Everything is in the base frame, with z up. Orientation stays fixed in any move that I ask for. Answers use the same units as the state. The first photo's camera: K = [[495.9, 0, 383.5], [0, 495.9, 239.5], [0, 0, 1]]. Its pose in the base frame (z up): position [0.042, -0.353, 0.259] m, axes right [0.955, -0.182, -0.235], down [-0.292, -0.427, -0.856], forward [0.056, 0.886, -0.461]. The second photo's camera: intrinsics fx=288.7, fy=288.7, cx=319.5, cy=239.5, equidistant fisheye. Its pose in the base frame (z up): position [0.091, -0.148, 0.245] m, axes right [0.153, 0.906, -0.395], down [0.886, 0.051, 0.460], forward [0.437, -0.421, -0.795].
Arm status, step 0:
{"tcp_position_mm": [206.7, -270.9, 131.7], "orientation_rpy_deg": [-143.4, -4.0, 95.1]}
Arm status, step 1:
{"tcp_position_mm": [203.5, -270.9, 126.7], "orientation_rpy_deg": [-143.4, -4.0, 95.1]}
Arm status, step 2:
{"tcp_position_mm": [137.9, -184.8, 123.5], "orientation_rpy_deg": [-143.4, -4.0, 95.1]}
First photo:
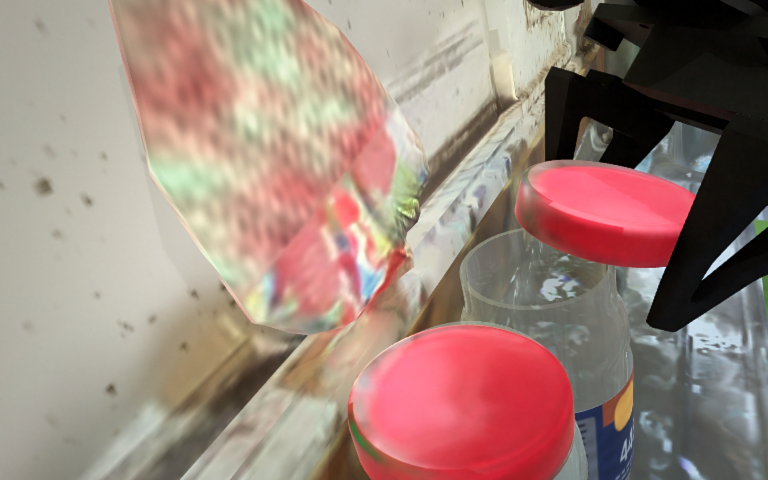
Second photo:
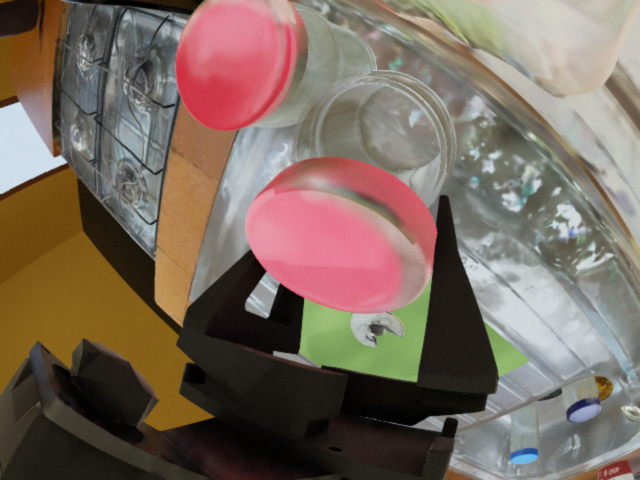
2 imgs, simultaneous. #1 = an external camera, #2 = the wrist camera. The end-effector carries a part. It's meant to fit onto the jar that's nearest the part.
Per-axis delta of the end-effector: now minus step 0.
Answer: [-68.8, 86.1, -8.2]
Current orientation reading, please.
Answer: [-143.4, -4.0, 95.1]
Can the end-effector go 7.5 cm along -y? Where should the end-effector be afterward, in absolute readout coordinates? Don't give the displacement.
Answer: [137.9, -259.8, 123.5]
